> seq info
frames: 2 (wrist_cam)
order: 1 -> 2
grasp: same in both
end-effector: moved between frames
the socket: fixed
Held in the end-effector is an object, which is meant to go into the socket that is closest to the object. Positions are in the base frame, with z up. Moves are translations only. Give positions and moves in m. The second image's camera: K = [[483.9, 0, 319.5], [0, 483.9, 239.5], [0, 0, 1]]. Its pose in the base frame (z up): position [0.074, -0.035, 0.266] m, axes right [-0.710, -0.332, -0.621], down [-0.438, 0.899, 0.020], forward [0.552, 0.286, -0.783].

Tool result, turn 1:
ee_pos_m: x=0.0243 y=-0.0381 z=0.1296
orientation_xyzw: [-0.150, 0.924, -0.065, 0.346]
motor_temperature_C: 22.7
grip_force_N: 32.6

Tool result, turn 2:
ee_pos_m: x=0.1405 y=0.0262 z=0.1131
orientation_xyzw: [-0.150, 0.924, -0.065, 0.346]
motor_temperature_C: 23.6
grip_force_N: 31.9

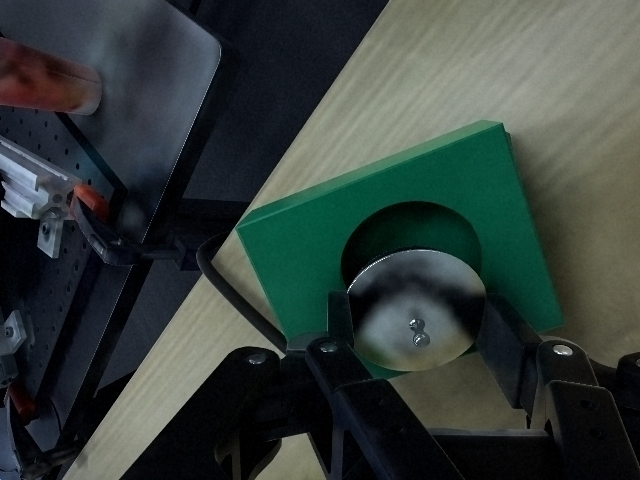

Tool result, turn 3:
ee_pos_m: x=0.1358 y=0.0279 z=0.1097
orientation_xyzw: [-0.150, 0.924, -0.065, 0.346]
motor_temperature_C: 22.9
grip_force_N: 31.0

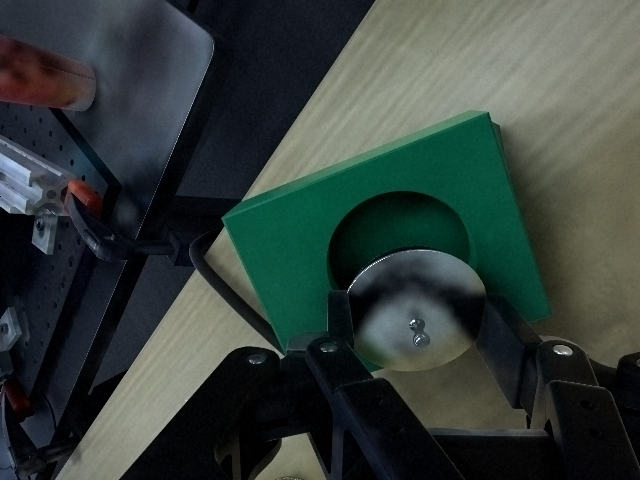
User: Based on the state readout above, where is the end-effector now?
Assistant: x=0.1358 y=0.0279 z=0.1097
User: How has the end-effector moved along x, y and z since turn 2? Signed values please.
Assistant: x=-0.0047 y=0.0017 z=-0.0034
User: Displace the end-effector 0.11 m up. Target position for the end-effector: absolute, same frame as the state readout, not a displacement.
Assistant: x=0.1358 y=0.0279 z=0.2197
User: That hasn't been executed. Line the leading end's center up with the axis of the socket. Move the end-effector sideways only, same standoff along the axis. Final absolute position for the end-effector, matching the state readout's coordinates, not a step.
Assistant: x=0.1421 y=0.0172 z=0.1143
